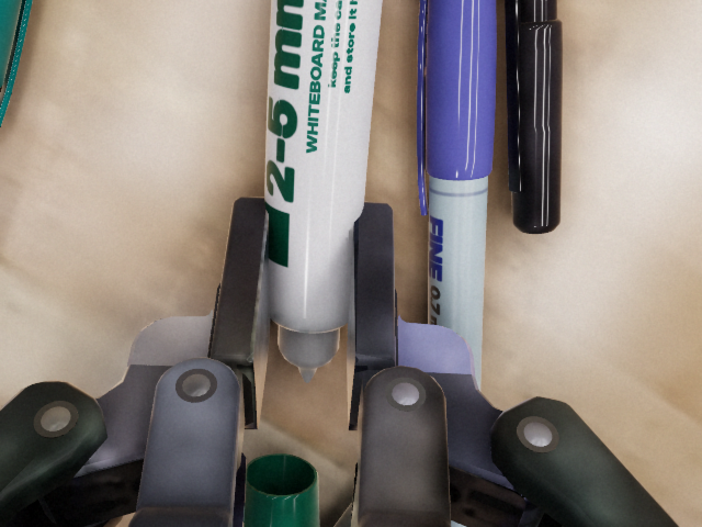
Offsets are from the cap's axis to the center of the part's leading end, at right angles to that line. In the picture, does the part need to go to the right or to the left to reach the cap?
It needs to go to the left.
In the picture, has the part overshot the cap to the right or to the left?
It has overshot to the right.
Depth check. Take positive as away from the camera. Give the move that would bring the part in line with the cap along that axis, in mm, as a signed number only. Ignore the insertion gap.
-2.9
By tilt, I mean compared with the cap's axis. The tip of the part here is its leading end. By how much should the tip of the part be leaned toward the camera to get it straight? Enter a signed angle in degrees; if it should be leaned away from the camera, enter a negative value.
5°
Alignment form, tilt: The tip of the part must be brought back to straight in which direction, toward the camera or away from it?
The tip must be brought back 5° toward the camera.
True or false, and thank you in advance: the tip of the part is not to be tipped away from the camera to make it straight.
True
